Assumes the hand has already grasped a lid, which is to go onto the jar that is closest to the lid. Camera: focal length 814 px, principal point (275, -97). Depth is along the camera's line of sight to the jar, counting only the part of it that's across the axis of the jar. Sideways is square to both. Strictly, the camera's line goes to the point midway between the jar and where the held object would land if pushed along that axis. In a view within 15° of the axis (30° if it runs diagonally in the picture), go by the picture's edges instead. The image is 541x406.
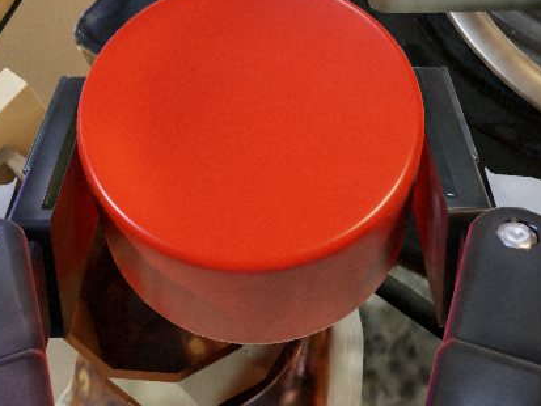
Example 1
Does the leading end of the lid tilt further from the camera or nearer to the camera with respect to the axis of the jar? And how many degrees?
nearer, 1 degree
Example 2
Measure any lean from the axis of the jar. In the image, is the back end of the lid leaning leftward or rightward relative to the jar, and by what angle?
Rightward, 9°
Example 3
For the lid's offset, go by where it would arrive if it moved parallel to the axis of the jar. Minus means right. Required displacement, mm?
19 mm
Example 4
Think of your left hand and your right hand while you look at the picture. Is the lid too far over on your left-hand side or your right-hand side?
It's too far over on the right-hand side.
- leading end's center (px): (255, 187)
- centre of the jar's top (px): (166, 241)
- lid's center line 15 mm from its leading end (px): (253, 144)
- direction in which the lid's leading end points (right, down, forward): [0.01, 0.73, 0.68]
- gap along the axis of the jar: 15 mm
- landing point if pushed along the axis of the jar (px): (267, 218)
